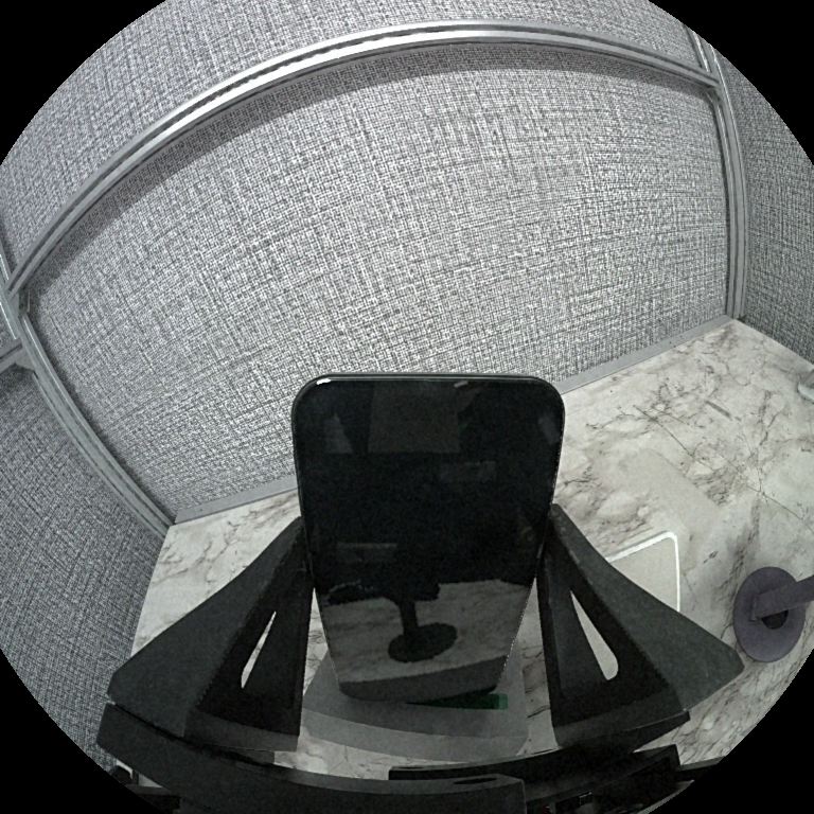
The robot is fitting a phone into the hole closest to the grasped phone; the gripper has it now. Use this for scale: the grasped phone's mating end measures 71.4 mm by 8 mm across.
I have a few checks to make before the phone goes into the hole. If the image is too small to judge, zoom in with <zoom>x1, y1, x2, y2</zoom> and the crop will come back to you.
<zoom>160, 290, 630, 760</zoom>
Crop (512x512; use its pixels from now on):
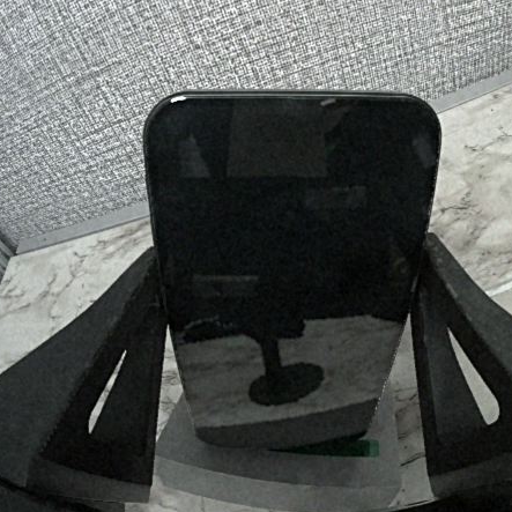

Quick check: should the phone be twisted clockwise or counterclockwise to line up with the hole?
clockwise

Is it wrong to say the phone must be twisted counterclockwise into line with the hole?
Yes

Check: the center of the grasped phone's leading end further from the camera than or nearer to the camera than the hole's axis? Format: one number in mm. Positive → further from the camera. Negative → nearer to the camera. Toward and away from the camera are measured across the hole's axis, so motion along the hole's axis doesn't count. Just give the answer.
0.1

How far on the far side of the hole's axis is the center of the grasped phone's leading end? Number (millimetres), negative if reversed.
0.1

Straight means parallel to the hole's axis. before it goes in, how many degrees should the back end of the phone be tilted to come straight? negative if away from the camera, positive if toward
-4°

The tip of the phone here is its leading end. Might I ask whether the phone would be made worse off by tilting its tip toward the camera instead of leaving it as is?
No
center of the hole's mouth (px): [286, 444]
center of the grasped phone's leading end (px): [281, 443]
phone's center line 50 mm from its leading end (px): [286, 380]
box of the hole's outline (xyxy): [201, 423, 370, 456]
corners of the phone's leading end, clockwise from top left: [213, 434], [348, 431], [351, 445], [212, 448]
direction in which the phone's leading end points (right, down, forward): [-0.01, 0.98, 0.20]
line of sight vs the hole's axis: 31°
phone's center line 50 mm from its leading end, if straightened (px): [286, 373]
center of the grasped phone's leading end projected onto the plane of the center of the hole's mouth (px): [281, 443]
